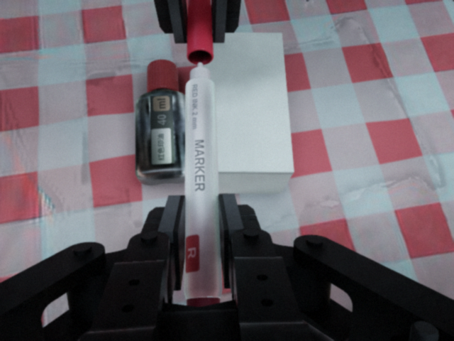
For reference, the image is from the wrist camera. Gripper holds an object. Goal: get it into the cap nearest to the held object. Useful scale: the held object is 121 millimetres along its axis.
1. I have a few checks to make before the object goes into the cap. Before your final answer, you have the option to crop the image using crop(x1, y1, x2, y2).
crop(140, 20, 270, 150)
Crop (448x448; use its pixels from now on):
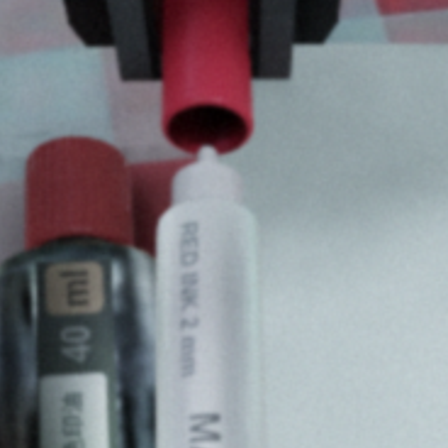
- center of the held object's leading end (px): [207, 148]

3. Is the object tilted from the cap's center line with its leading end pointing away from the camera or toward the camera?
away

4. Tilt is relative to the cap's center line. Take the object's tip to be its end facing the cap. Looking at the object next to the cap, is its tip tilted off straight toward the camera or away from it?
Its tip is tilted off away from the camera.

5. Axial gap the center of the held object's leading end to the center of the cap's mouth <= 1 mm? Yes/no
no
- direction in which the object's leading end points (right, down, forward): [-0.04, -0.91, 0.41]
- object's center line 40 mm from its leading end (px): [210, 383]
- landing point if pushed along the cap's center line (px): [207, 121]
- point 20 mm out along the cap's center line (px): [209, 246]

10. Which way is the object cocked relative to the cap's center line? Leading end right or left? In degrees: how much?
0 degrees

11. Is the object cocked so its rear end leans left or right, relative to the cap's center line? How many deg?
0 degrees
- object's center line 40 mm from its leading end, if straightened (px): [210, 394]
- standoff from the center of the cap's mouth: 4.6 mm
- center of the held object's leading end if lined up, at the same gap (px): [208, 156]

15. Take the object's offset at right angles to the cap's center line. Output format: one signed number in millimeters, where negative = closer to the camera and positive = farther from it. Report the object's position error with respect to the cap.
-2.1

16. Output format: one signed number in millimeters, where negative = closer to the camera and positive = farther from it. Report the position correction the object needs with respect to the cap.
2.1
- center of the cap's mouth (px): [207, 130]
